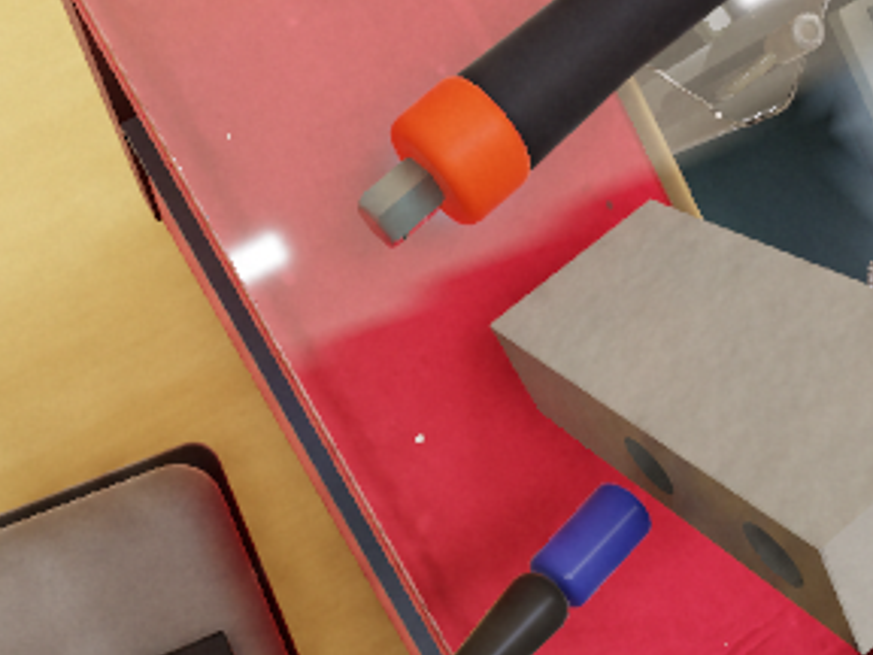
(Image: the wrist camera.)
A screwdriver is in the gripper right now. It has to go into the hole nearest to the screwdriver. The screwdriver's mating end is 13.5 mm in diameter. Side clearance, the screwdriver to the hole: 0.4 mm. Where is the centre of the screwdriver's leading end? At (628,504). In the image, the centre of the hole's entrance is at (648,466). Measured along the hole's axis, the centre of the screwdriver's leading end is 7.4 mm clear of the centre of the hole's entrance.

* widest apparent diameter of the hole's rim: 74 px
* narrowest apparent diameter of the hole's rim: 18 px
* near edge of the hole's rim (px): (655,460)
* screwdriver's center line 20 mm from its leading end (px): (564,574)
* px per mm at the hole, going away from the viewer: 1.2
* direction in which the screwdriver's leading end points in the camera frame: [0.66, -0.65, 0.38]
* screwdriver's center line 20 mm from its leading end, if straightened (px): (550,568)
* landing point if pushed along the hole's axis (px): (656,481)
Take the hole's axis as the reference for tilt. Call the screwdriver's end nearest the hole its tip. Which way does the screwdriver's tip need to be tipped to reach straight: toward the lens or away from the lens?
Toward the lens, by 13°.
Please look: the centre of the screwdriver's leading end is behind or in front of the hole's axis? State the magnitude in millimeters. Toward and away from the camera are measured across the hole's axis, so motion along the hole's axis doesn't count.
Unclear from this view: somewhere between 0 mm and 11 mm behind. I'd look again from closer, or from another side.
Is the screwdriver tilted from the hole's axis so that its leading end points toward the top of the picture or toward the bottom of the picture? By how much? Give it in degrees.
7° up
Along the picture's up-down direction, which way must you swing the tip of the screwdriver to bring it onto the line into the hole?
Downward
